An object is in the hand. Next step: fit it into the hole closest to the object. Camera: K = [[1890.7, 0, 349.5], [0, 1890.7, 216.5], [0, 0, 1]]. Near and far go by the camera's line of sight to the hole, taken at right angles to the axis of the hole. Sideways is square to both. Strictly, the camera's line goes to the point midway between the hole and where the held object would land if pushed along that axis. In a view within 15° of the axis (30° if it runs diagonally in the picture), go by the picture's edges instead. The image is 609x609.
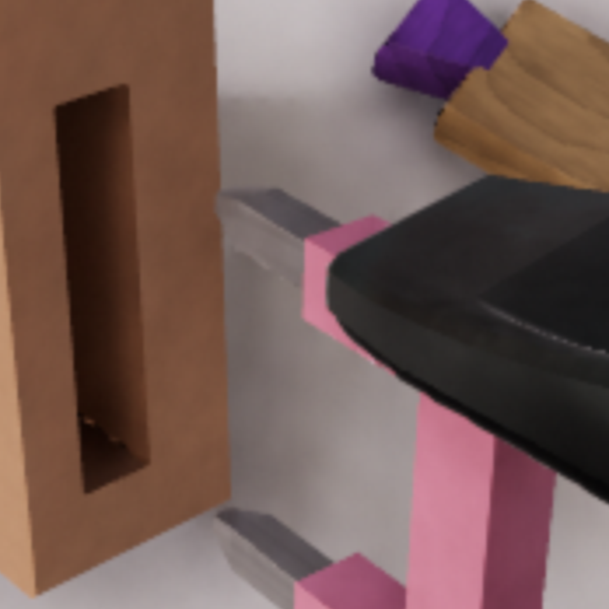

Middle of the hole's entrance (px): [105, 297]
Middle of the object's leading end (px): [222, 366]
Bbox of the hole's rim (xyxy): [53, 82, 150, 496]
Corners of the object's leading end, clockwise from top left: [210, 188], [236, 179], [233, 526], [209, 537]
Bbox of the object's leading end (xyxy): [209, 179, 236, 537]
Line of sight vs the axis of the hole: 43 degrees
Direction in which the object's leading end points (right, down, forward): [-0.65, -0.36, 0.67]
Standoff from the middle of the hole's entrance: 16.6 mm
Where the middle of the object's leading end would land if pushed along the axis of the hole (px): [120, 303]
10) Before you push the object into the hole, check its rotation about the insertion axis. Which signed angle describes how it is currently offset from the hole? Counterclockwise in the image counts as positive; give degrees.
-2°
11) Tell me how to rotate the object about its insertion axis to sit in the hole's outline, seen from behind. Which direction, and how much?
Counterclockwise, 2 degrees
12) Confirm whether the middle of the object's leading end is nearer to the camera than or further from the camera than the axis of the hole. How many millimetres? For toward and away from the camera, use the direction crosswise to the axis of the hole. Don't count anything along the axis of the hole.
Further, 2.3 mm
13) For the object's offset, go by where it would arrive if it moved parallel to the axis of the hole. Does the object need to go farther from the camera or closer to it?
Closer to the camera, by 2.3 mm.
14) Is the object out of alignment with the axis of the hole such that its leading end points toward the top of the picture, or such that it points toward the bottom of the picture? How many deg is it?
Up, 2 degrees
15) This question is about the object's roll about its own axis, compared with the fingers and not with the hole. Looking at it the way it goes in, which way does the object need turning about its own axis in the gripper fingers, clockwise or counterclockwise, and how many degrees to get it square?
3° counterclockwise
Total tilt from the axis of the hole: 2 degrees
